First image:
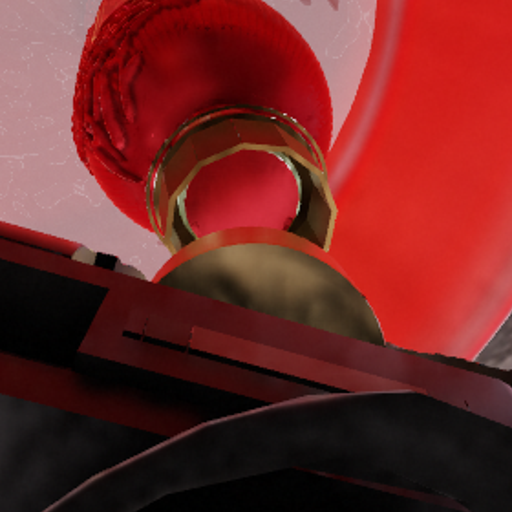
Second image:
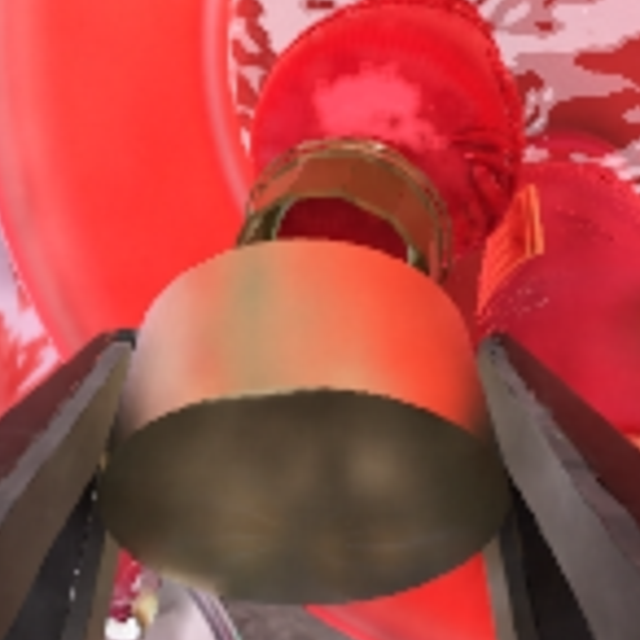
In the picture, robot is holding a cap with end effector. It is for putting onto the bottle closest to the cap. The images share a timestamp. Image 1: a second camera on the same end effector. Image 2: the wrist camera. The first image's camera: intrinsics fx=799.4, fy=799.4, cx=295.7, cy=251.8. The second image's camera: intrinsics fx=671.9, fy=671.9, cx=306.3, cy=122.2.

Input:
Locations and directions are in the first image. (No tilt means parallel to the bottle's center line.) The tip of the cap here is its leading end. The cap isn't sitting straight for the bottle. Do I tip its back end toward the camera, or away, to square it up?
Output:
Away
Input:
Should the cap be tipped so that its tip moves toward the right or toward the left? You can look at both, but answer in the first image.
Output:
Its tip should move toward the left.
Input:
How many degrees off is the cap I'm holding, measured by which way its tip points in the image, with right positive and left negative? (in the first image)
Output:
3°
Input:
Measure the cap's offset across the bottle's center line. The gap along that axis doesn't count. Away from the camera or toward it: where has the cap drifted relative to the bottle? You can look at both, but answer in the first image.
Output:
Away from it
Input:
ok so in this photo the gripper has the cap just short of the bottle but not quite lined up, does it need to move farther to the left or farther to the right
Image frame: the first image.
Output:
farther to the right
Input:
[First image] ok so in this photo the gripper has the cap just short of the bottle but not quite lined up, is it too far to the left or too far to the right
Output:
too far to the left
